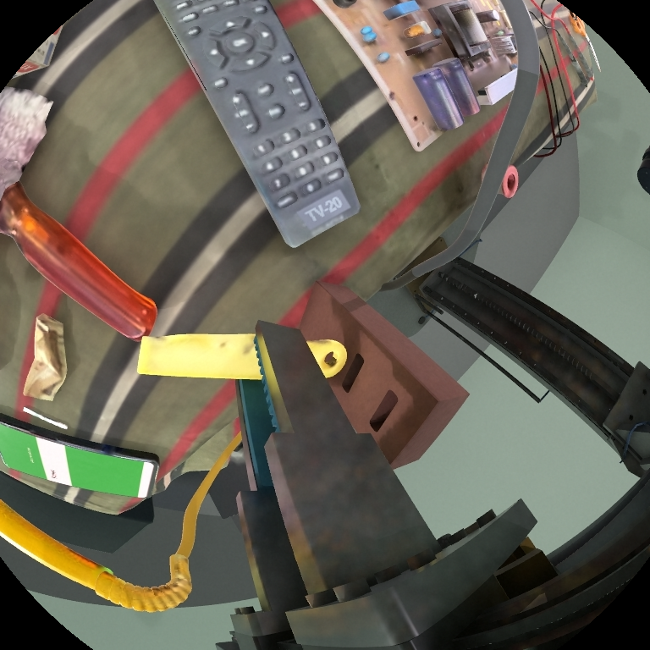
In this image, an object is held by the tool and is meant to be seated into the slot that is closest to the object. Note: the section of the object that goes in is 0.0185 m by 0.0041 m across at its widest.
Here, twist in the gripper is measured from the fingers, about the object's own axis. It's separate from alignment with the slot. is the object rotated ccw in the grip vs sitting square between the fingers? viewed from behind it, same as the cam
yes

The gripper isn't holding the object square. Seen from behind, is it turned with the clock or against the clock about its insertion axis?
It's turned against the clock.

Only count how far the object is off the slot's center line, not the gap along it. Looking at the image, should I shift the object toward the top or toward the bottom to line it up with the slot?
Shift it toward the bottom of the image.

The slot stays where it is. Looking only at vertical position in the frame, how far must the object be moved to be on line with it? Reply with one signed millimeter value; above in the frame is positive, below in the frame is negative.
-6.6 mm

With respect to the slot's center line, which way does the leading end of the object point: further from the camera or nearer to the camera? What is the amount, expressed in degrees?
5° further

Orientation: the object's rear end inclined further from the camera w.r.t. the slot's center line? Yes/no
no

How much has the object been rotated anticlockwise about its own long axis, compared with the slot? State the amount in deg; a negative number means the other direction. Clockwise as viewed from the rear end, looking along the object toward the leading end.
+9
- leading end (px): [344, 359]
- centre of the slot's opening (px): [352, 373]
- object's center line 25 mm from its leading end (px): [300, 359]
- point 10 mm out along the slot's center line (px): [335, 373]
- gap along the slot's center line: 4.9 mm
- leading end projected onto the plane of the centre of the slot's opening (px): [352, 359]
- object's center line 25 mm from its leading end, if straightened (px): [297, 358]
